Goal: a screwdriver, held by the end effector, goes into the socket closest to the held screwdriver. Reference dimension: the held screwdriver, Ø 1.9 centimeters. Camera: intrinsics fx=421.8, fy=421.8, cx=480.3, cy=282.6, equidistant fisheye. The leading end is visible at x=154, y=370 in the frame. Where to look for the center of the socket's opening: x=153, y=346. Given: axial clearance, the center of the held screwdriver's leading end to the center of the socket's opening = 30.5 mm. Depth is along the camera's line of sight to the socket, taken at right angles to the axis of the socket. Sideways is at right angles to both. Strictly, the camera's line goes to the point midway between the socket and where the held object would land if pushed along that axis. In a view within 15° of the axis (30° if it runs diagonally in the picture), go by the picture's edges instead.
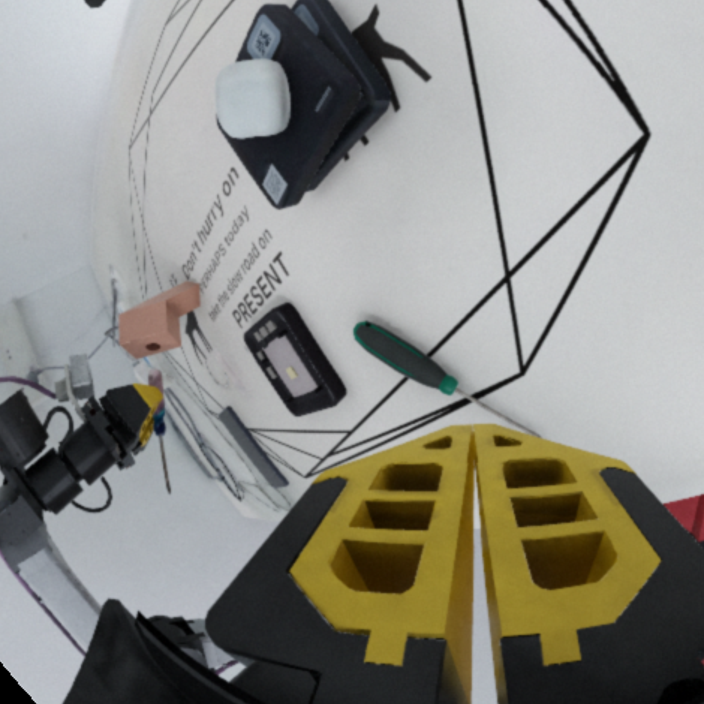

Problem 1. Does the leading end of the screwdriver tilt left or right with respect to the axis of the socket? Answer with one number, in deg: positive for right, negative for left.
+3

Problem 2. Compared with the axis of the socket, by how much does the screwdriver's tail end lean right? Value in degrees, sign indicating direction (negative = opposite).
-3

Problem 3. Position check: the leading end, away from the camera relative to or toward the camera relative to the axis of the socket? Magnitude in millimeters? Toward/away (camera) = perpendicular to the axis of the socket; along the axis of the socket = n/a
Can't tell exactly from this view: probably between 9.0 mm toward and 8.0 mm away. I'd look again from closer, or from another side.

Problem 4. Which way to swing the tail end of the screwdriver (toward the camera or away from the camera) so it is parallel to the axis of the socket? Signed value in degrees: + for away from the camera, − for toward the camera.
+2

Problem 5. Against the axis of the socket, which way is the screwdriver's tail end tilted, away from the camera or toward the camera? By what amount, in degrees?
toward, 2°

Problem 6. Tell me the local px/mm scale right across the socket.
0.7

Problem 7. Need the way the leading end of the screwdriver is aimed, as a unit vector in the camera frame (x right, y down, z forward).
[-0.39, -0.80, 0.46]

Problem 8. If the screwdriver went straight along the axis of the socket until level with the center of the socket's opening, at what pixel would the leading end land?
x=153, y=348

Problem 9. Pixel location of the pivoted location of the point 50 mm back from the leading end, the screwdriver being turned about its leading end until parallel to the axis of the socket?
x=159, y=409

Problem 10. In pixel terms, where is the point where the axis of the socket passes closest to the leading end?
x=155, y=369
